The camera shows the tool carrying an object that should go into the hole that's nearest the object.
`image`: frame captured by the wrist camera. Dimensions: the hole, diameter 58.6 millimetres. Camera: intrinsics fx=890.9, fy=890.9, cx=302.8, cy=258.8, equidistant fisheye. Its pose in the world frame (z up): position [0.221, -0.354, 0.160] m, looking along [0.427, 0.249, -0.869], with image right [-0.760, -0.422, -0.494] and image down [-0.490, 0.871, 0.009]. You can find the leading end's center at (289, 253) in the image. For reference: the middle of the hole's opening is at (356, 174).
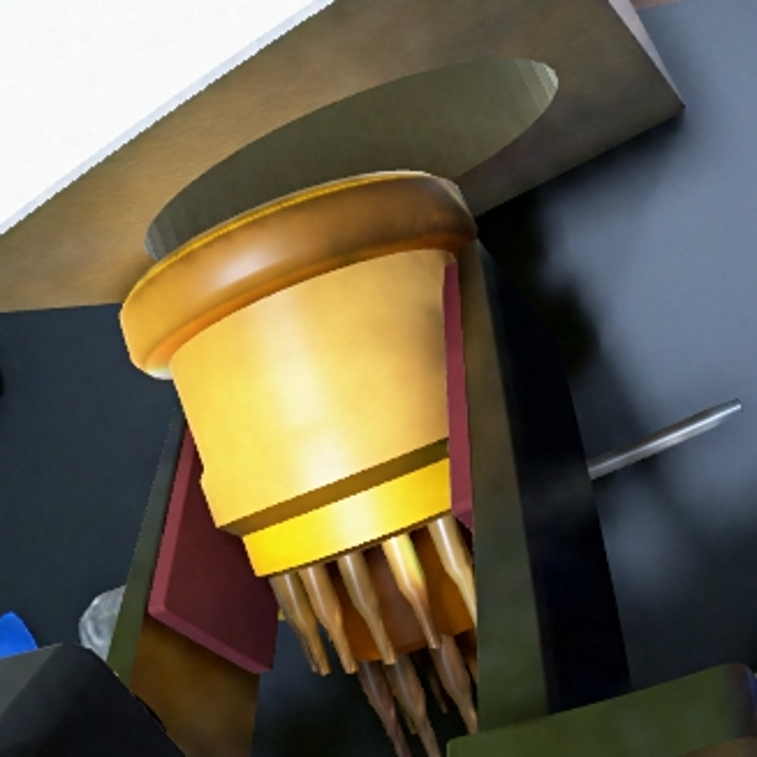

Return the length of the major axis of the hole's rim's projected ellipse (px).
446 px

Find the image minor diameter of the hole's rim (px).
122 px

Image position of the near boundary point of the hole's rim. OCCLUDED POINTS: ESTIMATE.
(341, 98)

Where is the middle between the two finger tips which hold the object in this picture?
(360, 373)

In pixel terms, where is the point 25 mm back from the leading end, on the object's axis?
(347, 403)

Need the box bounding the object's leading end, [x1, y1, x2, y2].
[118, 165, 451, 325]

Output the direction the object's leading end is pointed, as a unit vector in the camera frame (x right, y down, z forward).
[-0.35, -0.90, 0.26]

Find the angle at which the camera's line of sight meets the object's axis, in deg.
74 deg

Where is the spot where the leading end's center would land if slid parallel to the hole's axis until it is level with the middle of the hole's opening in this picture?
(284, 243)

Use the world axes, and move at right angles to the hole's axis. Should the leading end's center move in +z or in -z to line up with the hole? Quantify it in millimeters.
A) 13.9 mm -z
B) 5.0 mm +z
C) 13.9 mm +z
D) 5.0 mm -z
C

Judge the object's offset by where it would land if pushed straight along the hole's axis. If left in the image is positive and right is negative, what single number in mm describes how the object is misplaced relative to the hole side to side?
+13.2 mm

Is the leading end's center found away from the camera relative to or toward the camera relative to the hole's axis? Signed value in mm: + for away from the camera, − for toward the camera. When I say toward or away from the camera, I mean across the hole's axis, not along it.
+21.7

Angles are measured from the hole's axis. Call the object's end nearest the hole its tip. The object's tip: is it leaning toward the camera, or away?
away

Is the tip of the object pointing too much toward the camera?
No

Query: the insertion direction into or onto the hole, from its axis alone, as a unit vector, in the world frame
[0.81, -0.59, 0.00]

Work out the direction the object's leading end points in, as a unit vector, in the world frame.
[0.82, -0.57, -0.06]

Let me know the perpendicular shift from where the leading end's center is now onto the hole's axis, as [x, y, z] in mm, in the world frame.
[-12.5, -17.2, 13.9]
